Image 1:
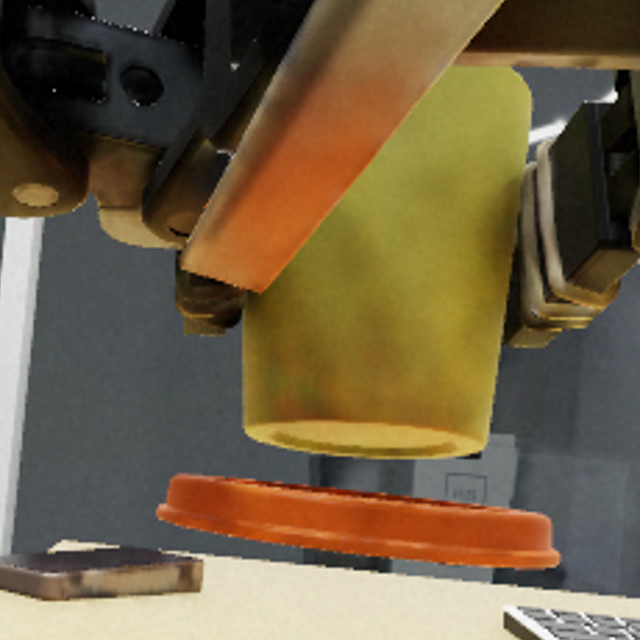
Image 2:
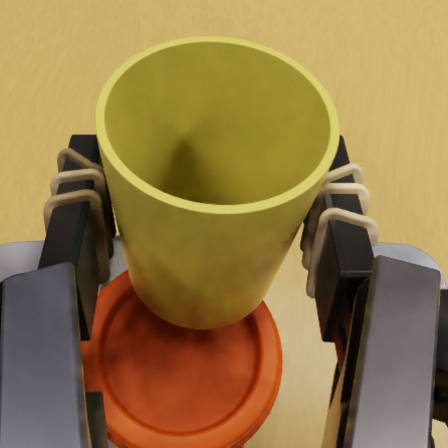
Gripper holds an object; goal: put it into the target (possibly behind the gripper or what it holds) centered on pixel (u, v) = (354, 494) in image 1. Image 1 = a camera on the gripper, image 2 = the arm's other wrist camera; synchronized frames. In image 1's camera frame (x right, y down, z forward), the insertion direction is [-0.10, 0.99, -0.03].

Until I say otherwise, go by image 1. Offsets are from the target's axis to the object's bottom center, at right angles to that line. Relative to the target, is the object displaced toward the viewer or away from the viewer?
Away from the viewer

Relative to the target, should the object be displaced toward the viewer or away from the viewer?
Toward the viewer

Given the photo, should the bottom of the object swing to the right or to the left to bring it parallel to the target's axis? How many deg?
1 degree left

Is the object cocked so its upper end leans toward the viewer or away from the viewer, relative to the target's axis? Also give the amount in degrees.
7 degrees away
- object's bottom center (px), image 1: (361,442)
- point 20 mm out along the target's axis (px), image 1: (368,346)
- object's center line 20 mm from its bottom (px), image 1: (369,315)
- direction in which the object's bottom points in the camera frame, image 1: [-0.10, 0.98, -0.16]
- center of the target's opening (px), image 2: (181,346)
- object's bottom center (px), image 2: (200,263)
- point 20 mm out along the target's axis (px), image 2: (184,320)
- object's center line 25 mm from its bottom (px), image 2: (207,204)
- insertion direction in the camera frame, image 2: [-0.06, 0.54, 0.84]
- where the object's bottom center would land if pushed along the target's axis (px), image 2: (198,274)
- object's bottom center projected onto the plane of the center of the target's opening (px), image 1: (357,492)

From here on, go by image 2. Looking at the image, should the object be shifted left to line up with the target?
Yes

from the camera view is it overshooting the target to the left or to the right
to the right
